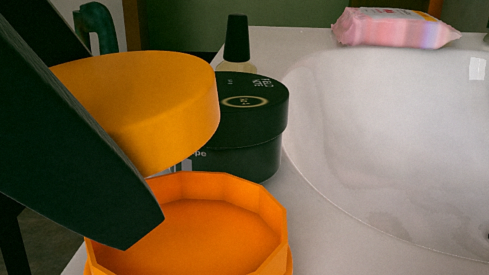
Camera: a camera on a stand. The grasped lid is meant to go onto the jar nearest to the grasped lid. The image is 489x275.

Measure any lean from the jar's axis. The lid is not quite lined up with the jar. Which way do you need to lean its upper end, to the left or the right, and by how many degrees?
To the right, 6.7°
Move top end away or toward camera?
away
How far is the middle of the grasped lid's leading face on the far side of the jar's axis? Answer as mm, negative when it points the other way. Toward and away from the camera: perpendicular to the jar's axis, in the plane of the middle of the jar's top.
18
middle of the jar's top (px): [189, 219]
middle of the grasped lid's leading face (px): [110, 130]
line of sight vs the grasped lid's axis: 66.0°
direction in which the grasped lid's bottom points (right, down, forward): [0.10, 0.88, 0.47]
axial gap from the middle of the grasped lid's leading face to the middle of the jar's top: 26 mm
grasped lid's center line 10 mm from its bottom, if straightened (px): [106, 102]
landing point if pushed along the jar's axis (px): [119, 197]
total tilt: 6.9°
